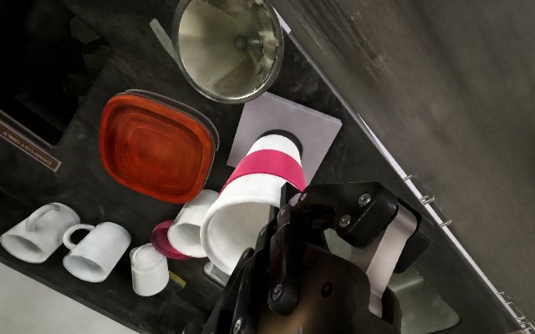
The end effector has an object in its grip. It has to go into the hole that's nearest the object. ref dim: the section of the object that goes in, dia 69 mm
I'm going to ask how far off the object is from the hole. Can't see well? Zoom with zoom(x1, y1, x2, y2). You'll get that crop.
zoom(150, 90, 360, 300)
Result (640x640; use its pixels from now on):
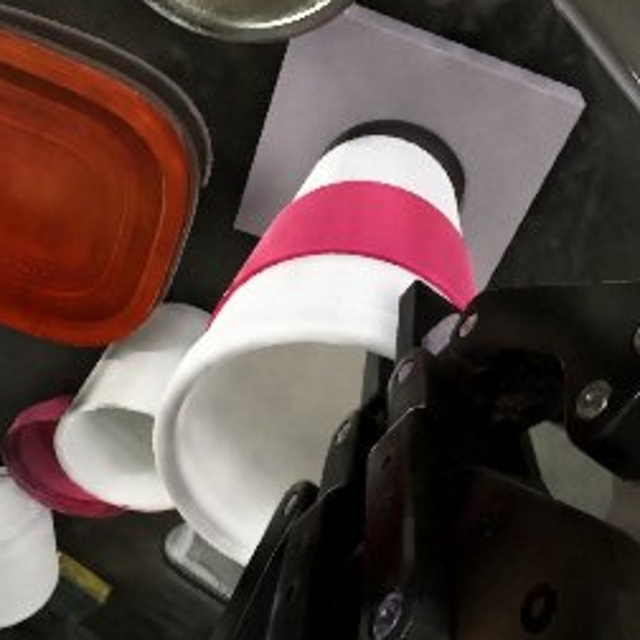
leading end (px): x=379, y=206
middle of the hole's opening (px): x=389, y=191
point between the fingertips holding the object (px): x=423, y=322
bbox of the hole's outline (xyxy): [314, 119, 466, 255]
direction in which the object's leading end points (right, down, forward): [0.11, -0.45, 0.88]
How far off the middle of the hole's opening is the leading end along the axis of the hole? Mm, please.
Can't tell exactly at this size: probably 15 to 51 mm. A closer look would settle it.
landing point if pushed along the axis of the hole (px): x=384, y=175
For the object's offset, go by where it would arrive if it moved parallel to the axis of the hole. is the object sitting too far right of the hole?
no
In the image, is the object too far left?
Yes
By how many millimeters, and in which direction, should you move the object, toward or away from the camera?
8.1 mm away from the camera
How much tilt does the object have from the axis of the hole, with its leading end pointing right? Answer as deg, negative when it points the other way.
1
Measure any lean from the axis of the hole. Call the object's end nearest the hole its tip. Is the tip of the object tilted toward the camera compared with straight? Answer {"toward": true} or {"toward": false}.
{"toward": false}
